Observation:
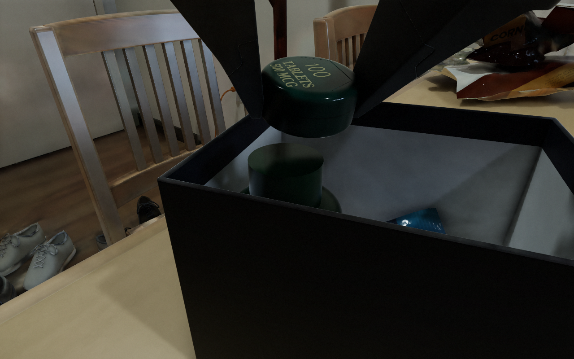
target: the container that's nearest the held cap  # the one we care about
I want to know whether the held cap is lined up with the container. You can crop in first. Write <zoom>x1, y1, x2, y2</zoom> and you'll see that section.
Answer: <zoom>210, 20, 400, 210</zoom>
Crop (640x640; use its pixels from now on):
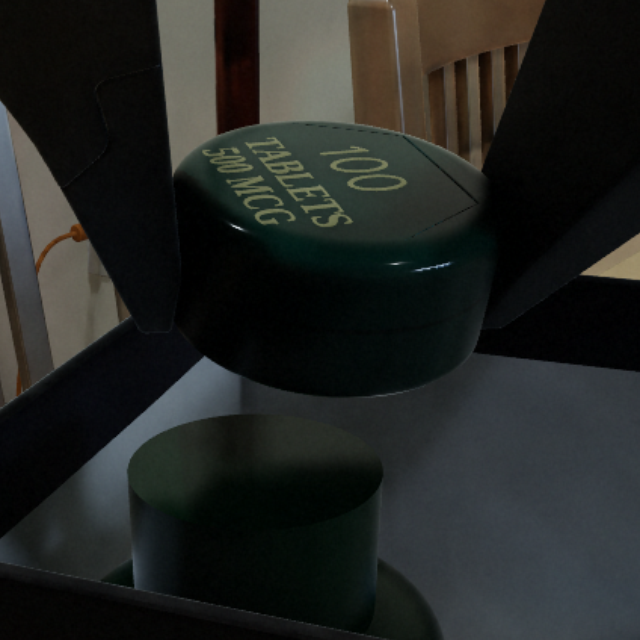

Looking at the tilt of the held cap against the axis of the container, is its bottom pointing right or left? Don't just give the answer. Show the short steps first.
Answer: Bottom at [324, 313]
10 mm back along its center line: [333, 241]
If it were straight, that would be at [326, 235]
The difference has a component of 6.4 px right
At about 8.15 px/mm, that's 6.4 / 8.15 = 0.8 mm
Its top leans asin(0.8 / 10) = 5° that way, so its bottom points left
Answer: left

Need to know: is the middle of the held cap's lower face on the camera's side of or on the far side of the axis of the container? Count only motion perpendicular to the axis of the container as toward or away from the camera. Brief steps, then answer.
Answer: Bottom at [324, 313], container at [255, 466]
Gap along the axis ≈ 13.6 mm
Pushed straight on, it lands at [321, 410]
Its miss has a component of 56.5 px away from the camera
Scale that way ≈ 3.37 px/mm
Offset = 56.5 / 3.37 = 16.8 mm
Answer: far side

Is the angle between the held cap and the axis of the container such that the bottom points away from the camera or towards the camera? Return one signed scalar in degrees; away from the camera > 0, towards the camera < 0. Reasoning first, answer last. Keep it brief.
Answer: Bottom at [324, 313]
10 mm back along its center line: [333, 241]
If it were straight, that would be at [326, 235]
The difference has a component of 4.2 px towards the camera
At about 2.31 px/mm, that's 4.2 / 2.31 = 1.8 mm
Its top leans asin(1.8 / 10) = 10° that way, so its bottom points away from the camera
Answer: 10

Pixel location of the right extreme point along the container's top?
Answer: [384, 468]

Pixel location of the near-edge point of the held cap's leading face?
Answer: [323, 400]

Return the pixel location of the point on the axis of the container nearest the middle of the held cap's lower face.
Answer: [255, 361]
